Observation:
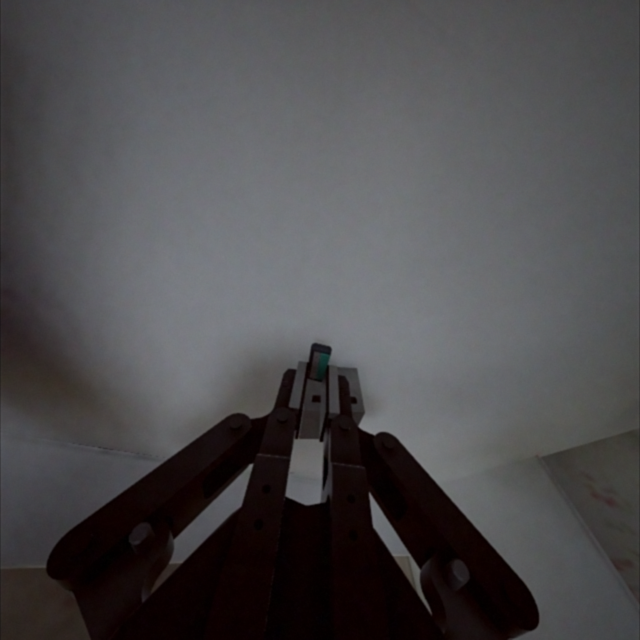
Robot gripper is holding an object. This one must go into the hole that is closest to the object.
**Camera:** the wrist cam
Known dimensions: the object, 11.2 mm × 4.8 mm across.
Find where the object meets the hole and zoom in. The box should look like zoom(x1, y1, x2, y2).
zoom(250, 310, 360, 420)
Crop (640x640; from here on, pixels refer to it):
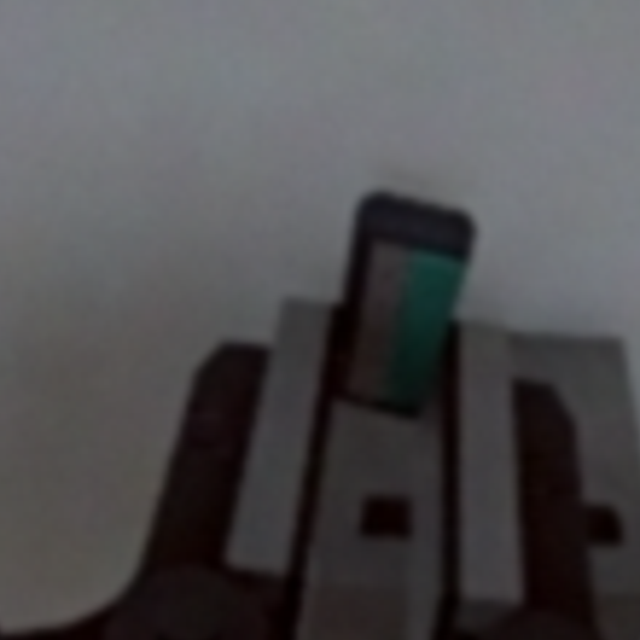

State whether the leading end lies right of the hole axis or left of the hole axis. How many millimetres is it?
Left, 6.1 mm

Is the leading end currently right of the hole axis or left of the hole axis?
Left

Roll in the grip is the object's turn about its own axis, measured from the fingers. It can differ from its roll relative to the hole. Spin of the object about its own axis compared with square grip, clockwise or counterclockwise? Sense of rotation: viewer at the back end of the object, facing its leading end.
Clockwise

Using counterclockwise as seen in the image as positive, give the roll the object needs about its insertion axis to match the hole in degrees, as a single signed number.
13.2

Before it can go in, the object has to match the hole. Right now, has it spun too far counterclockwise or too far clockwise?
clockwise

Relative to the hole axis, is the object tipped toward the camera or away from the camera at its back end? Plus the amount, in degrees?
Toward, 10.9°

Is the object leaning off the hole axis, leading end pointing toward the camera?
No
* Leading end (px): [377, 391]
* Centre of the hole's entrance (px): [403, 517]
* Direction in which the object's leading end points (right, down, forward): [-0.11, 0.60, 0.79]
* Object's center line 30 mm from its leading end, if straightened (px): [410, 214]
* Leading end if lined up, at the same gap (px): [431, 399]
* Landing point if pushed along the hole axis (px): [355, 510]
